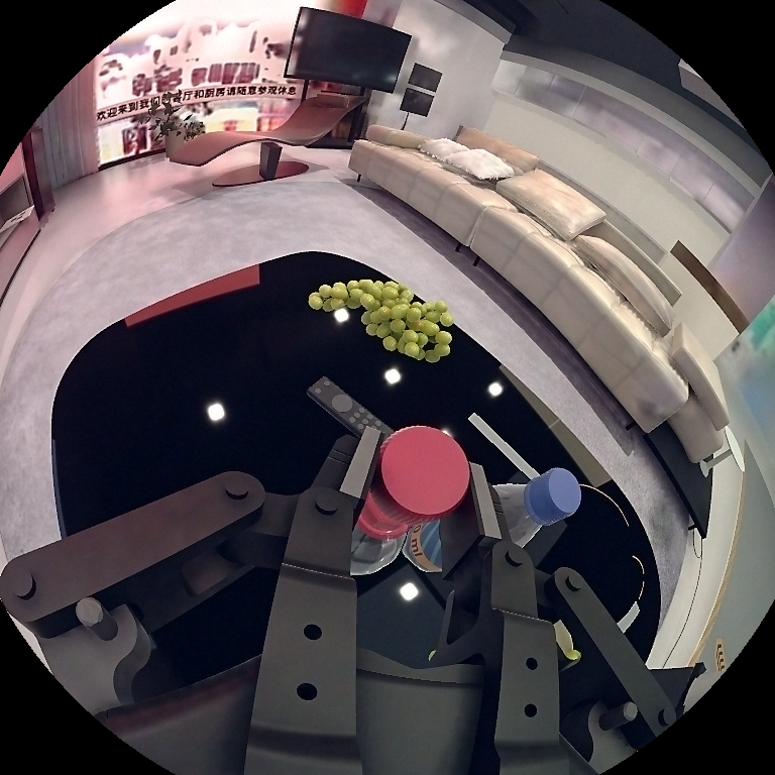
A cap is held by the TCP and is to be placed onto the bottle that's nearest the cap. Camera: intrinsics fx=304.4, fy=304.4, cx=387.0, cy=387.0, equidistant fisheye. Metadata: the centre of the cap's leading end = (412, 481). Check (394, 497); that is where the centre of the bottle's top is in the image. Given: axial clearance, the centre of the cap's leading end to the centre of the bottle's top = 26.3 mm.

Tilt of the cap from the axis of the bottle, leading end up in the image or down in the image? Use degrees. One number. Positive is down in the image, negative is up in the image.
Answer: -5
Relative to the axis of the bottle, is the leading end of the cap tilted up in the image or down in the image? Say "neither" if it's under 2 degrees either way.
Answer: Up
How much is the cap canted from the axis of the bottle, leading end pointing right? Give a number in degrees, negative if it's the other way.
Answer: +3
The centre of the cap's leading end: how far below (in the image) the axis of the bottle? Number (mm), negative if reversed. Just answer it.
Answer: +1.5
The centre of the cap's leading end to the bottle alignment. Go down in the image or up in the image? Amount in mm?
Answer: Up, 1.5 mm
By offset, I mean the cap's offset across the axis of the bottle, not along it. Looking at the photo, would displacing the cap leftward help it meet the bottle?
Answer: No
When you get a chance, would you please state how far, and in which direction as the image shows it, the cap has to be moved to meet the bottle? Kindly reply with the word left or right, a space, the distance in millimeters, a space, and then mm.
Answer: right 0.8 mm
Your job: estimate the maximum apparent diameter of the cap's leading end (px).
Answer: 88 px
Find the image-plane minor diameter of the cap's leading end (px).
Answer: 83 px
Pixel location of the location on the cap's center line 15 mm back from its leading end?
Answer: (426, 469)
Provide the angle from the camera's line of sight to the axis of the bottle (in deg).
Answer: 22 degrees
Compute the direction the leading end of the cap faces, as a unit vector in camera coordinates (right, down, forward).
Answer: [-0.19, 0.50, 0.84]
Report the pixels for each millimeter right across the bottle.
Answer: 2.3
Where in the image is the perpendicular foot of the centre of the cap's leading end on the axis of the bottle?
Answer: (414, 477)
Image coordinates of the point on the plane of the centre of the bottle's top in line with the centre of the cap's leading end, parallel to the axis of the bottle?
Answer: (392, 500)
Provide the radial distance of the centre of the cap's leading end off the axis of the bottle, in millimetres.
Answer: 1.7 mm
